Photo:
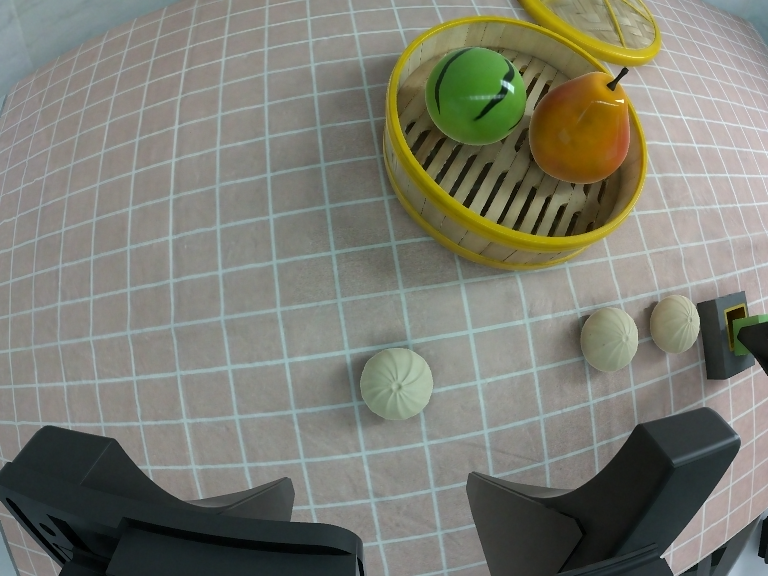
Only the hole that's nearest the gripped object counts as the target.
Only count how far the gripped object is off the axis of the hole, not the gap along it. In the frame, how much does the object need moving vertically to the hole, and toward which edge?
10 mm, toward the top edge
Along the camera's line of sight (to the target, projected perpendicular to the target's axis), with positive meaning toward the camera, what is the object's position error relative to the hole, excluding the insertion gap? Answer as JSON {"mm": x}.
{"mm": -3}
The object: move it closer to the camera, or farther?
Closer
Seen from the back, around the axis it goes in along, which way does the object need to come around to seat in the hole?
Counterclockwise
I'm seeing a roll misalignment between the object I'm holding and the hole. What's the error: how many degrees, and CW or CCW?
8° CW
